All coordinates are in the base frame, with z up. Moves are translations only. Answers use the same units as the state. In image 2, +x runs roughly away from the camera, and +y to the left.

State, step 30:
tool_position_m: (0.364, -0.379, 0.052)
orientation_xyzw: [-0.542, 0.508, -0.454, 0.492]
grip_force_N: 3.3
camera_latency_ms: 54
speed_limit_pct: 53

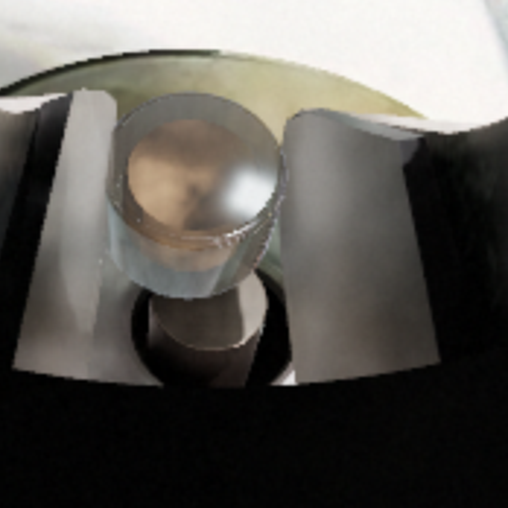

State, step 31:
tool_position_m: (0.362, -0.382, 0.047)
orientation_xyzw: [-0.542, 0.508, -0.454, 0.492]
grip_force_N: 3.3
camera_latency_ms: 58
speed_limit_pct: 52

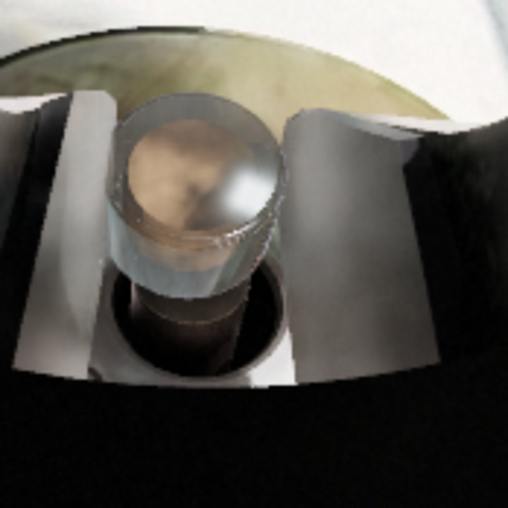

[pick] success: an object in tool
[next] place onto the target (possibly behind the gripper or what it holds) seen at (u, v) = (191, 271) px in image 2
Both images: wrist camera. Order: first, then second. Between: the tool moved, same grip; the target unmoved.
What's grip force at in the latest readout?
3.3 N
